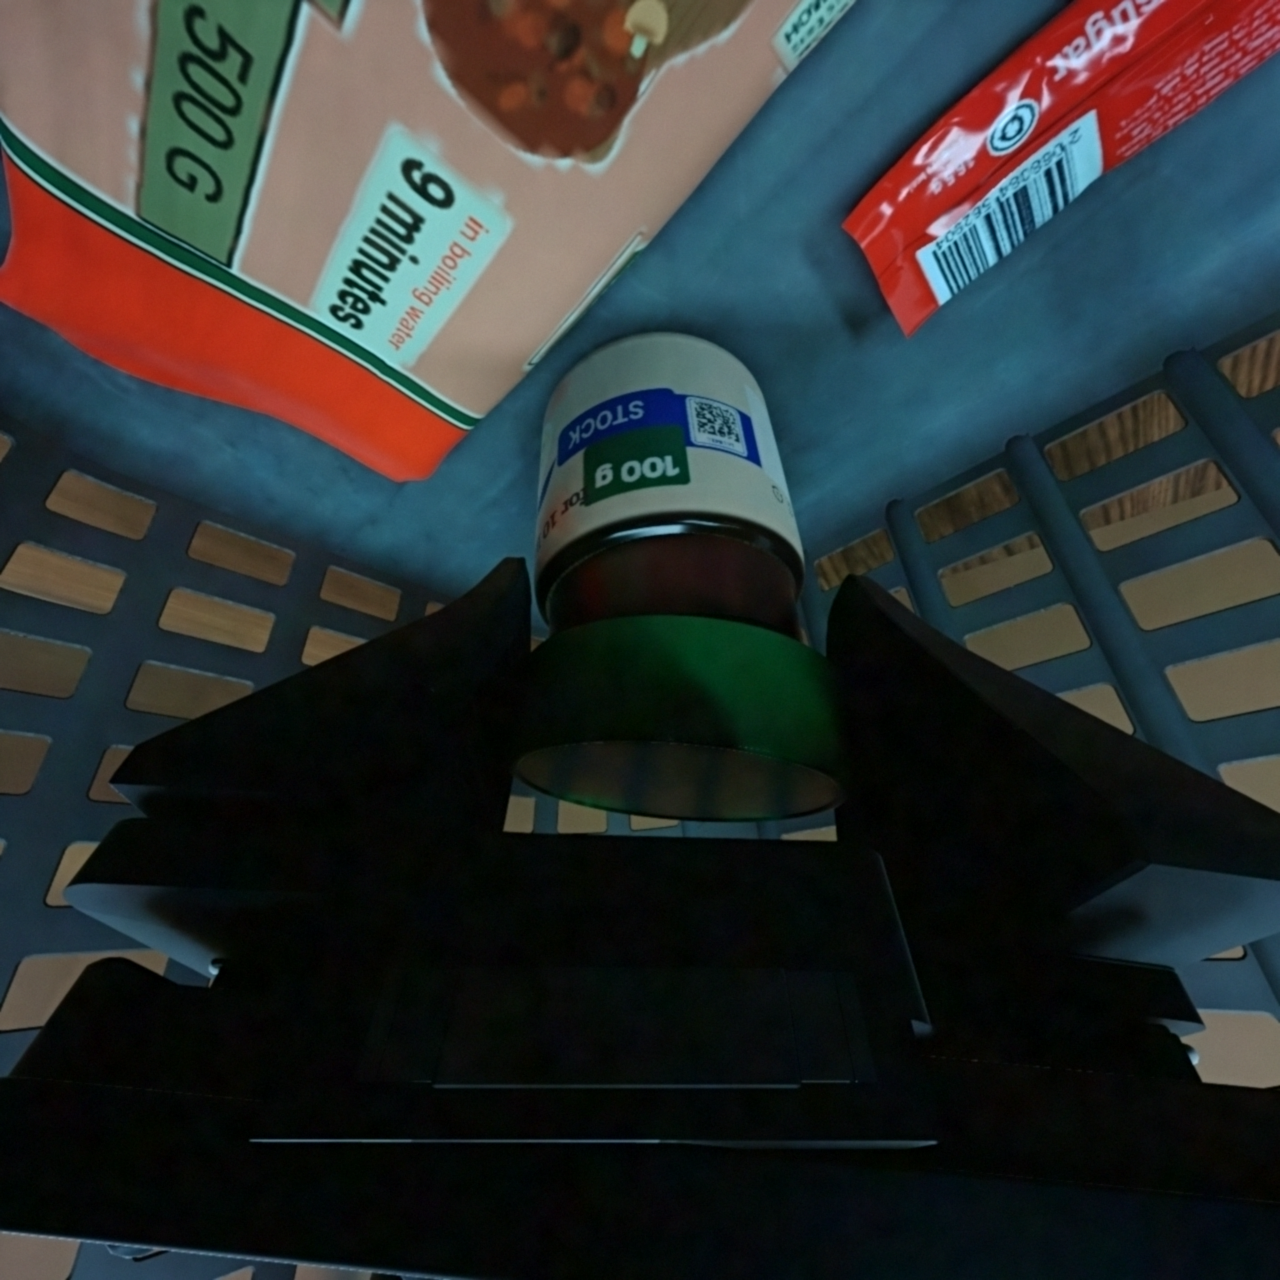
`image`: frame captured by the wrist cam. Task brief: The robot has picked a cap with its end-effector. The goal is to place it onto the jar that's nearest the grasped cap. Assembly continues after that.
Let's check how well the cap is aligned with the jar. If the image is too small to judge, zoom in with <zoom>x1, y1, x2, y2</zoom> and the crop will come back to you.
<zoom>440, 430, 980, 970</zoom>
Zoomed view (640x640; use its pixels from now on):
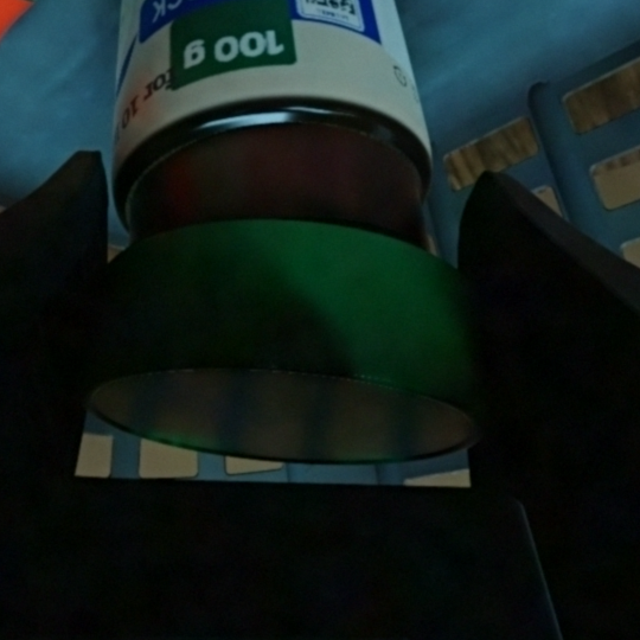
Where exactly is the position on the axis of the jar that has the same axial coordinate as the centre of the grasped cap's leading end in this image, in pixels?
(283, 327)
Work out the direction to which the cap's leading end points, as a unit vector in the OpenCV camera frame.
[0.09, -0.88, 0.46]
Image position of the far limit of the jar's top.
(284, 343)
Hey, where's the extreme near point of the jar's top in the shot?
(272, 218)
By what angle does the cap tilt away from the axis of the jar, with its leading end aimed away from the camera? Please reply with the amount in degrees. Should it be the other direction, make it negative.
1
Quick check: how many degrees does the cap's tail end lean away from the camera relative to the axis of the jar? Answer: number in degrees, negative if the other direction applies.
-1
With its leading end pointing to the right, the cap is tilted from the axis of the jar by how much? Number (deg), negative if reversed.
8
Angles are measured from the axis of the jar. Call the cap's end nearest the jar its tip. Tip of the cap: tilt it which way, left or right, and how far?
8° to the left
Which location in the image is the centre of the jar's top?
(280, 294)
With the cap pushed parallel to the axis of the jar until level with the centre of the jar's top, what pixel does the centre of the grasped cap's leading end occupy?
(280, 276)
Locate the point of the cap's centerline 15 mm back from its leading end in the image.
(279, 394)
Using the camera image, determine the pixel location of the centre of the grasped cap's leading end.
(284, 311)
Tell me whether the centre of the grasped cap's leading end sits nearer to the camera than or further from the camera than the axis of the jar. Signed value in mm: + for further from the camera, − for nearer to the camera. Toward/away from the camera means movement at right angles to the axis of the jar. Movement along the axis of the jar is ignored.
-8.2
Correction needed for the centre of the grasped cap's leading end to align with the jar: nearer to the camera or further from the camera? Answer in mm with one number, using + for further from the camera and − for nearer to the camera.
8.2
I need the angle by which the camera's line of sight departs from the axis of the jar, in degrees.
67
